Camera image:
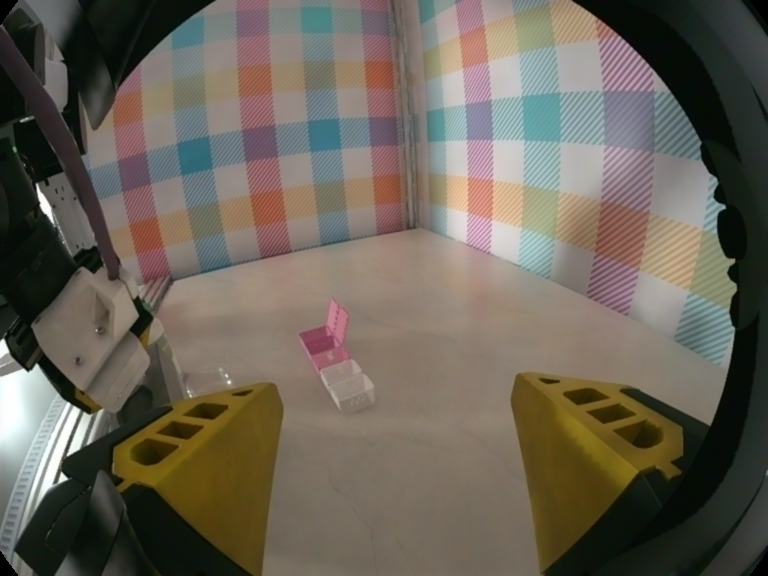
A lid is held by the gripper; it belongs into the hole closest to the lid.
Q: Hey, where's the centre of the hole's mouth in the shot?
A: (133, 406)

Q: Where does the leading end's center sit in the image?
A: (128, 379)

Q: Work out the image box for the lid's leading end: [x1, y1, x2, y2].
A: [113, 361, 145, 398]

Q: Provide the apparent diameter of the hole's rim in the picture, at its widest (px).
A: 49 px

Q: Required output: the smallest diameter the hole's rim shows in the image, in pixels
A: 31 px

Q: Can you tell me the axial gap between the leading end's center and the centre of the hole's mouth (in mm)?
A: 3.1 mm

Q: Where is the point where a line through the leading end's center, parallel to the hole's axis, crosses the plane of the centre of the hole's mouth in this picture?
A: (131, 381)

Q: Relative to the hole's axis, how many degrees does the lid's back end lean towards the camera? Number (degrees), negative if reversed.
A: 0.4

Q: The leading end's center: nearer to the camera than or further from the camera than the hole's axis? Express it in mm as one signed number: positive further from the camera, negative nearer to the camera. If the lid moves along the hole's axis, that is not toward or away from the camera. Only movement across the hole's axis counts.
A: 23.6

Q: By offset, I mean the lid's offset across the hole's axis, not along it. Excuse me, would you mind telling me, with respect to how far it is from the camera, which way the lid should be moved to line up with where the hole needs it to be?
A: Nearer the camera
